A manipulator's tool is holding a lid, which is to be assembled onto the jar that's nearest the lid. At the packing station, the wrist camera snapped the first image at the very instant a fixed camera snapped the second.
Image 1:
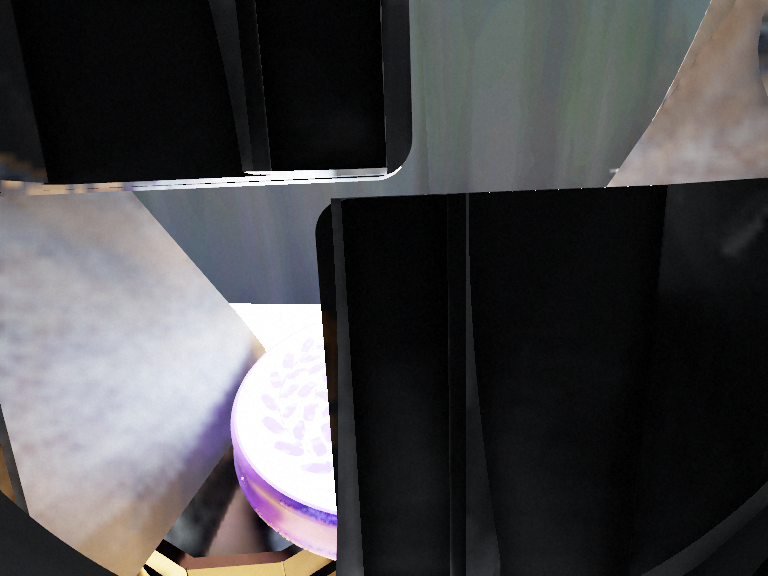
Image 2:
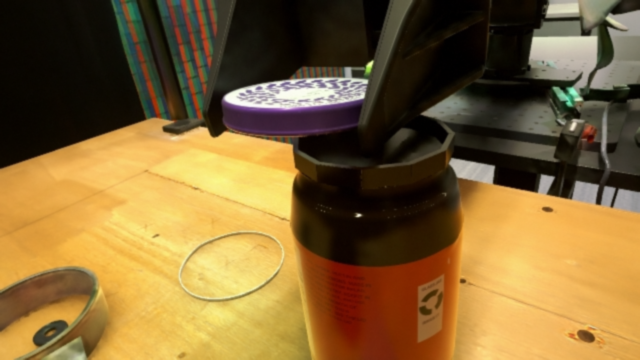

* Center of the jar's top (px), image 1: x=271, y=438
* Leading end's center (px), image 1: x=388, y=412
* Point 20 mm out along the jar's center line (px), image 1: x=258, y=365
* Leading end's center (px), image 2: x=306, y=113
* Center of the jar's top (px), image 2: x=370, y=134
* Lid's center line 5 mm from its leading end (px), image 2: x=305, y=100
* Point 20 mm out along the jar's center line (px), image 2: x=367, y=81
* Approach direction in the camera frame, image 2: [0.10, 0.89, 0.45]
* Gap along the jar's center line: 6.5 mm
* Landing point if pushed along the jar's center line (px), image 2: x=308, y=128
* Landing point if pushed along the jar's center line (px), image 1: x=389, y=435
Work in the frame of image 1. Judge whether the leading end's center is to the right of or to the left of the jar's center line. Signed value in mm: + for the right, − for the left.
27.1
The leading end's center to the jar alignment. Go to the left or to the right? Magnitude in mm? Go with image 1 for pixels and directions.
27.1 mm left
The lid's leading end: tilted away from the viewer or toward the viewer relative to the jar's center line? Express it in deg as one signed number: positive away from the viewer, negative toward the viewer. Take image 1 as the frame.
4
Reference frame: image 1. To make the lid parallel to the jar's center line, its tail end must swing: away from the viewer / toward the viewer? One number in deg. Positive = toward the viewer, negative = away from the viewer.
-4
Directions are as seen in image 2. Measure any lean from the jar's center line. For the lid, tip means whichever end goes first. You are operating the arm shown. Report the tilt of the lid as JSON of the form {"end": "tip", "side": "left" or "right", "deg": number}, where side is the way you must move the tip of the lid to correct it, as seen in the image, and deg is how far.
{"end": "tip", "side": "right", "deg": 2}
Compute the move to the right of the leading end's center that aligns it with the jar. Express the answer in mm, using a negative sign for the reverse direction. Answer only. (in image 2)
24.1
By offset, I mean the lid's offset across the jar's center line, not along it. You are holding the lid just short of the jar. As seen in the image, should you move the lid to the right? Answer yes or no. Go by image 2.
Yes
